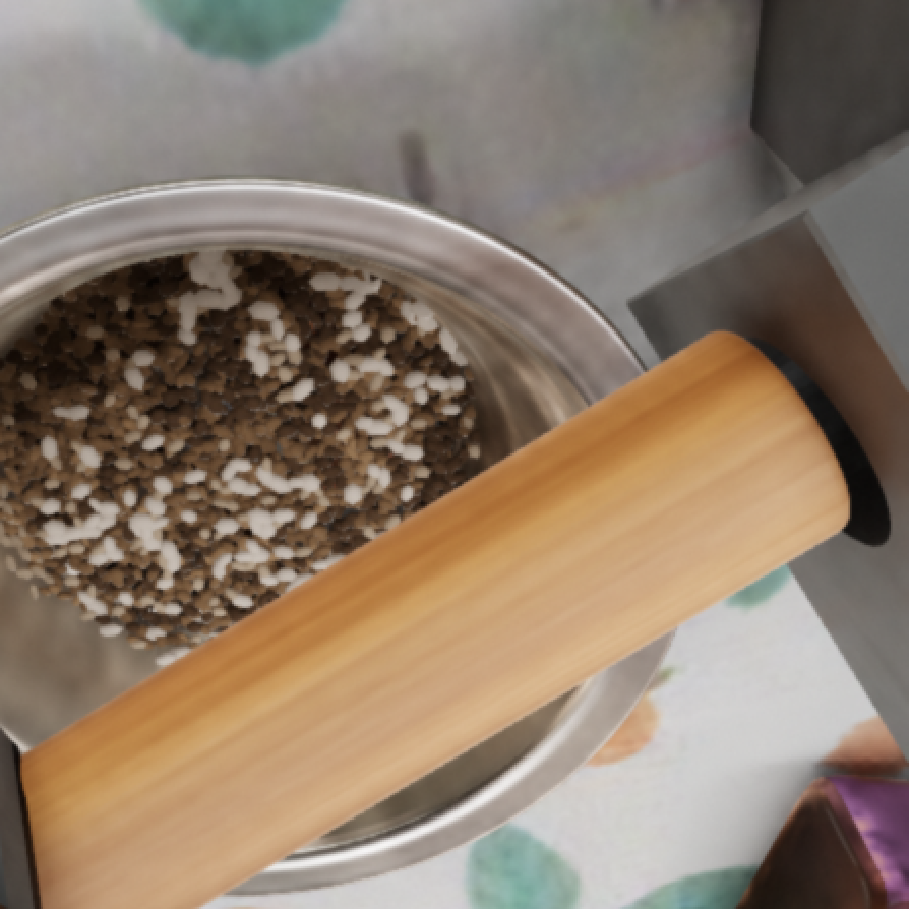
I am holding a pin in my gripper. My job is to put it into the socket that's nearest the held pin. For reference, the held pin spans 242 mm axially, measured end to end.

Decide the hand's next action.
Shift the pin 3 mm down in the image and 2 mm away from the camera. Then guide it straight in.
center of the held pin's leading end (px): (781, 426)
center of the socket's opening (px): (807, 442)
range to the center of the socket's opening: 16.9 cm
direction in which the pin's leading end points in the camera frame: [0.85, -0.52, -0.10]
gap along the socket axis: 2 mm
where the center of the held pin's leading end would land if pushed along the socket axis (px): (796, 417)
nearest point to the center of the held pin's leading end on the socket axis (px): (793, 451)
